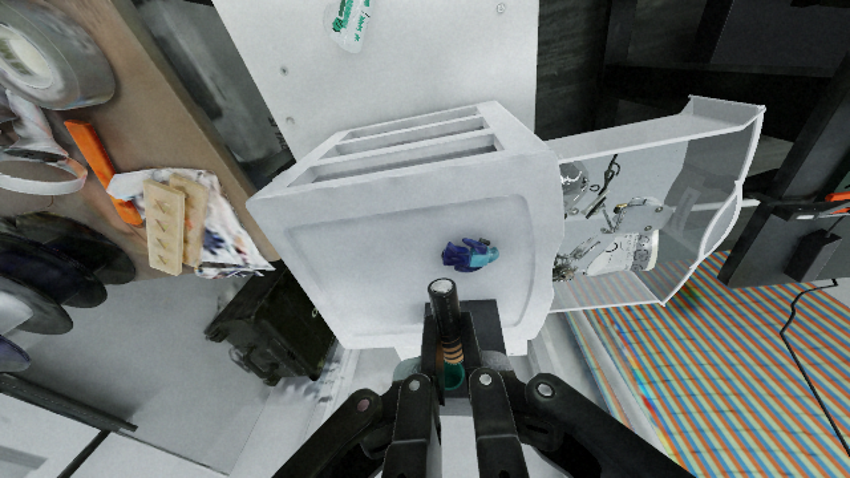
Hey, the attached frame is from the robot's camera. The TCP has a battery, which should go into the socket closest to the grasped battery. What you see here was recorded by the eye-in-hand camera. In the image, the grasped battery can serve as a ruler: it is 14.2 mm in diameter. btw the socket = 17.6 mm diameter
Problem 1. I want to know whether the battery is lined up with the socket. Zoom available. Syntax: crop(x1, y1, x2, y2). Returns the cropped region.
crop(380, 270, 530, 420)
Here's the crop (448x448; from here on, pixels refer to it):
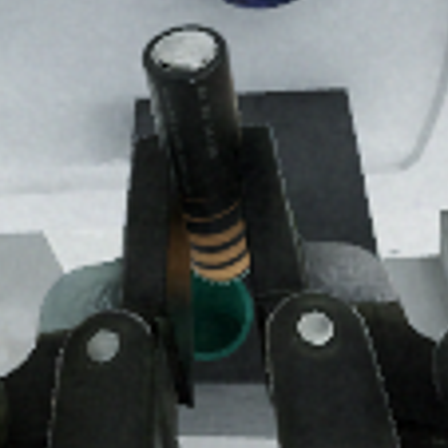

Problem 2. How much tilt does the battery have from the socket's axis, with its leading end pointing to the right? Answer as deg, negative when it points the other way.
1

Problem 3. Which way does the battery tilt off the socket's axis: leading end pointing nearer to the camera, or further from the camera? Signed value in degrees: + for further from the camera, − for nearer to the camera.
-8

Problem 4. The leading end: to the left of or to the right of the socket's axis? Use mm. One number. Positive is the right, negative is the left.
5.7

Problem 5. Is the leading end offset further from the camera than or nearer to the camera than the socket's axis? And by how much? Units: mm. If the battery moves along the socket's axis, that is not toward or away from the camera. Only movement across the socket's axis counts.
nearer, 4.4 mm

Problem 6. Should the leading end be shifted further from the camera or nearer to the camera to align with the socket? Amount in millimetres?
further, 4.4 mm

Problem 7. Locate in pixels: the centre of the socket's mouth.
(205, 310)

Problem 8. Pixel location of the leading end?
(223, 255)

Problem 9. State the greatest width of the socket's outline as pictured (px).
82 px

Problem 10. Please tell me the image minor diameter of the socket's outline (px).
80 px

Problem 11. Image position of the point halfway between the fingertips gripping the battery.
(208, 170)

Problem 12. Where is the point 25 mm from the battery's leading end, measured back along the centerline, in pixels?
(205, 162)

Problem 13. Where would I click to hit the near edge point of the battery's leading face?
(230, 287)

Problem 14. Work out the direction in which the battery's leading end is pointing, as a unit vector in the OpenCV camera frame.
[0.18, 0.87, 0.46]

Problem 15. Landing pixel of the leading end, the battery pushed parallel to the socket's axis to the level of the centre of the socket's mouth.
(235, 326)
